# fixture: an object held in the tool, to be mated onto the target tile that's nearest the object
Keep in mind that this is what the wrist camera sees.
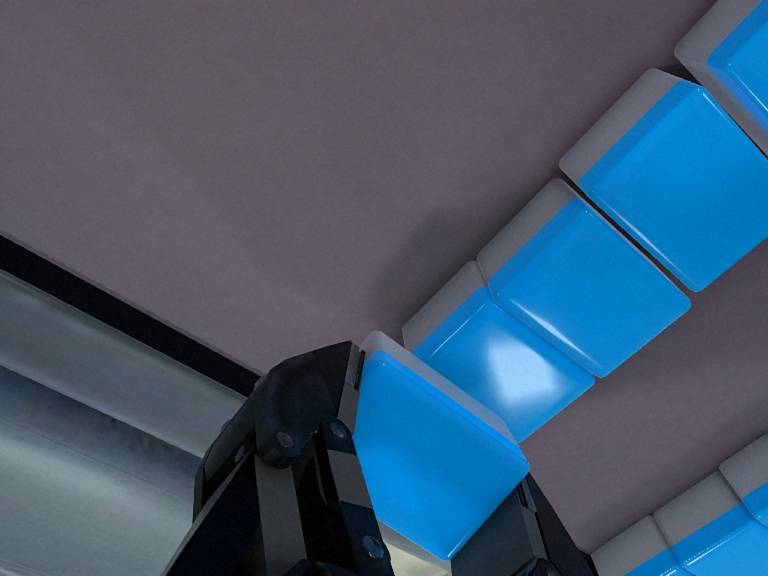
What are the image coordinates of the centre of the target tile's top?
(504, 380)

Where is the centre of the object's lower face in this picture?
(405, 420)

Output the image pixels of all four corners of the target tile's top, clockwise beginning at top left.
(406, 377), (489, 299), (600, 383), (517, 448)

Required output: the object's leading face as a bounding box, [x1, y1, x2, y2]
[300, 325, 506, 506]

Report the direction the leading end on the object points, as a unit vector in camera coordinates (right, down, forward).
[-0.07, -0.23, 0.97]

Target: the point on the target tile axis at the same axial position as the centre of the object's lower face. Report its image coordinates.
(512, 401)

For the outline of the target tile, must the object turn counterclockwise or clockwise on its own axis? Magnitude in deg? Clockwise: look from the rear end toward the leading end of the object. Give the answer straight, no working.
Clockwise, 1 degree

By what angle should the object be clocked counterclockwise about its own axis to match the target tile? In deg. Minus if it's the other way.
-1

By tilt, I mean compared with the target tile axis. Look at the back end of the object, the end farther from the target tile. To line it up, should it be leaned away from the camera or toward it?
Away

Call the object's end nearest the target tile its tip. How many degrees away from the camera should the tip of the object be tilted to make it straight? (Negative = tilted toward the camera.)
-16°

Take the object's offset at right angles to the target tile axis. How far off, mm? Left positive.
32.8 mm

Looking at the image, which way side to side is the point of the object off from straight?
Left

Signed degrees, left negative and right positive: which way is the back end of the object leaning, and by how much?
+5°
